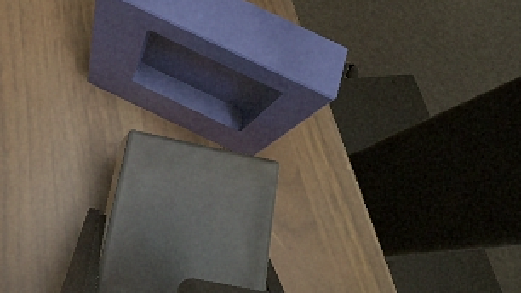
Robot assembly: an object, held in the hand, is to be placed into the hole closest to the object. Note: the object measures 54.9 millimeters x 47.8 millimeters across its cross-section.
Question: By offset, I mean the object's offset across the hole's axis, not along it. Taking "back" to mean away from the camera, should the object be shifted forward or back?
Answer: forward

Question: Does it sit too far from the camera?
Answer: Yes.

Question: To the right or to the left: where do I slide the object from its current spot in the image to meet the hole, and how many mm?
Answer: To the left, 7.3 mm

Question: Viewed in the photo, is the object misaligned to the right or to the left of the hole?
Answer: Right

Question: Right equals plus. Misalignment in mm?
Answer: 7.3 mm

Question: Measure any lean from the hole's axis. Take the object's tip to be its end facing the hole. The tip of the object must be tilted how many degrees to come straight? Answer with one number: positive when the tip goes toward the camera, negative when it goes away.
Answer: -14°

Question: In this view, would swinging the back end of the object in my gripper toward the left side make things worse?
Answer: No
